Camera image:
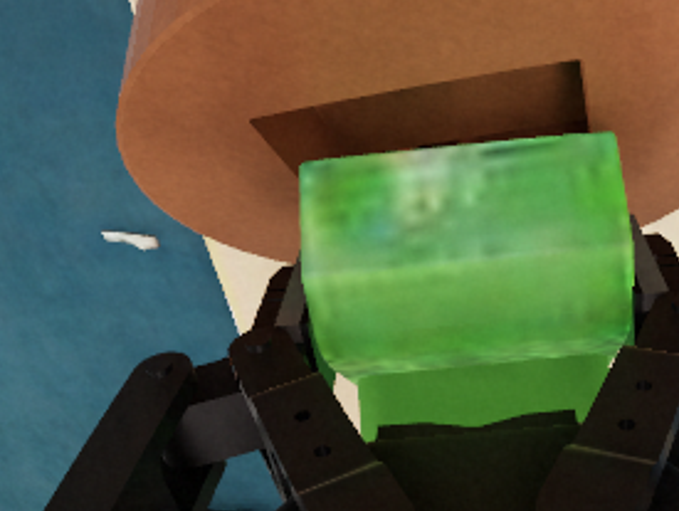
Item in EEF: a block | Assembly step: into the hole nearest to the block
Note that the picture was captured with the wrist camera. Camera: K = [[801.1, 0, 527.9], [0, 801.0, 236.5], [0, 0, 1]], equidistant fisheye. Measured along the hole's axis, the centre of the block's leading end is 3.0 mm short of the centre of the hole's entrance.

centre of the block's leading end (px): (465, 199)
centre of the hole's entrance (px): (445, 163)
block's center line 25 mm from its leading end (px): (474, 305)
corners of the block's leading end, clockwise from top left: (298, 160), (615, 128), (589, 229), (355, 252)
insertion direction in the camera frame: [-0.11, -0.92, 0.38]
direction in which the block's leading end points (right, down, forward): [-0.11, -0.94, 0.31]
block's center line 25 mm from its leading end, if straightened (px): (474, 303)
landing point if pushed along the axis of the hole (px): (464, 188)
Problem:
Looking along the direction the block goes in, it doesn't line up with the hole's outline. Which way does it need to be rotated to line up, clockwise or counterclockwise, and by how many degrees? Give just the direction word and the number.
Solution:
counterclockwise 8
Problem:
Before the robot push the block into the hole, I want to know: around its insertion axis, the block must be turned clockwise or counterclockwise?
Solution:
Counterclockwise
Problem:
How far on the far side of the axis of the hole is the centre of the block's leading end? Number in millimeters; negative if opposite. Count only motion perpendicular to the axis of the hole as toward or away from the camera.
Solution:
13
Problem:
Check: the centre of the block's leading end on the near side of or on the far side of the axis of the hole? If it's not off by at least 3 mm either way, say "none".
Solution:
far side
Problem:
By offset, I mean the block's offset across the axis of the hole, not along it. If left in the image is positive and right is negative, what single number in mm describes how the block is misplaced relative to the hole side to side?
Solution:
-4 mm
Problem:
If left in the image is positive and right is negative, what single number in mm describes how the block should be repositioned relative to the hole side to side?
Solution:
+4 mm
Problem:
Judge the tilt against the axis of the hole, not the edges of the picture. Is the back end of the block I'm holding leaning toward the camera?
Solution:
No.
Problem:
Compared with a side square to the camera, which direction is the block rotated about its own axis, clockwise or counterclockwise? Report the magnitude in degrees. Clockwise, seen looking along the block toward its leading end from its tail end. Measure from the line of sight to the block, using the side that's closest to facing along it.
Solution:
counterclockwise, 2 degrees
